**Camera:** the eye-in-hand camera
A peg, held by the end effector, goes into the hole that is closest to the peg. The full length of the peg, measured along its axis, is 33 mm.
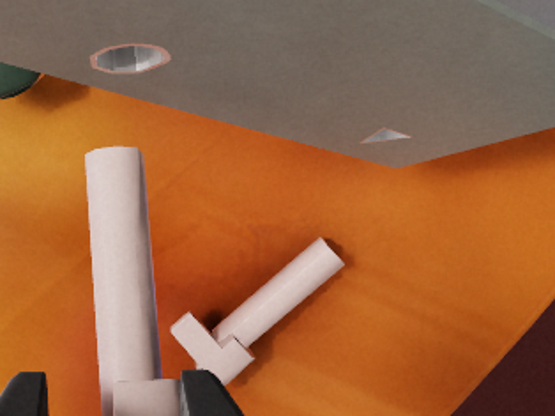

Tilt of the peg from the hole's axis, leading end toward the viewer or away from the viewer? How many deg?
0°

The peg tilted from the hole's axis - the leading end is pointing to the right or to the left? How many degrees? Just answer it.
1° left

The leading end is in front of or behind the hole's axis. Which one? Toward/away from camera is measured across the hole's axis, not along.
in front

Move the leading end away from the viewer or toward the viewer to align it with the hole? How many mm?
3.6 mm away

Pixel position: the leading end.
[113, 154]

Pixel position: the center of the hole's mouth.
[129, 59]

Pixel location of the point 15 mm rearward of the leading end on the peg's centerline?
[123, 296]

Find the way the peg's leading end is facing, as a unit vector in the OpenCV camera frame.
[-0.06, -0.92, 0.39]

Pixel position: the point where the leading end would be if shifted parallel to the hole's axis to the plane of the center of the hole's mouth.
[107, 49]

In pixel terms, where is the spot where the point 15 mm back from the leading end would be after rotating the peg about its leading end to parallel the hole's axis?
[122, 296]
